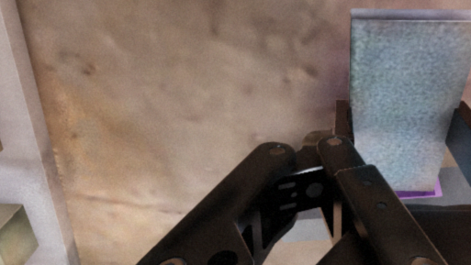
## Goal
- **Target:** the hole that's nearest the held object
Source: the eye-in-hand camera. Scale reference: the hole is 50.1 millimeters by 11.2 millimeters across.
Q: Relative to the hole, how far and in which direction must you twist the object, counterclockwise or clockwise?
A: Twist it 2° counterclockwise.
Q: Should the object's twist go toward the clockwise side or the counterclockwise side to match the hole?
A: counterclockwise
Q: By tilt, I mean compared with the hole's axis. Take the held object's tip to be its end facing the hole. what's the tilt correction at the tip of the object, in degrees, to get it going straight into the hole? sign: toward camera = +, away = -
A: -12°
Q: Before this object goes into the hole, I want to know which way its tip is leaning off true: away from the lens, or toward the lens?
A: Toward the lens
